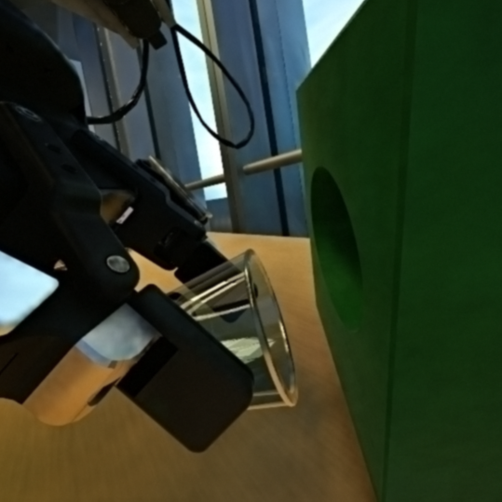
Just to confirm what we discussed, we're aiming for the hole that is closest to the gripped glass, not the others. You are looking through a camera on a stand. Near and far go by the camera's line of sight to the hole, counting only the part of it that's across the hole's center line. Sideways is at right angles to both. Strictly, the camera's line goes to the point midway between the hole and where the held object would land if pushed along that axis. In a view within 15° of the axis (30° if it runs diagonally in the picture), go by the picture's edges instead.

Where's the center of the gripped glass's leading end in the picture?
(272, 313)

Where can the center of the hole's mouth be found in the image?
(328, 242)

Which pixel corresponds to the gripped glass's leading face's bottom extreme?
(298, 396)

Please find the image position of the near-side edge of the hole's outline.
(351, 223)

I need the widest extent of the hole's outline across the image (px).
169

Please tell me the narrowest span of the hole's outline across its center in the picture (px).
40

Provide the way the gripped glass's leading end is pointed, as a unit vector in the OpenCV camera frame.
[0.93, -0.35, -0.06]

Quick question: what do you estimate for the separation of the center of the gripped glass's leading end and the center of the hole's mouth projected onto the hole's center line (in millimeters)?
23

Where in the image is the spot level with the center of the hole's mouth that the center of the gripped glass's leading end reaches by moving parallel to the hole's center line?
(337, 306)

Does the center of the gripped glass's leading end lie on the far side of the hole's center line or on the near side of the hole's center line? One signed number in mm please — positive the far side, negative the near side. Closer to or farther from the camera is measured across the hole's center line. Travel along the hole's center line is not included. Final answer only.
+9

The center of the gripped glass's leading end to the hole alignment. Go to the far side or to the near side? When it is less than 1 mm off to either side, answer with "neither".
Near side
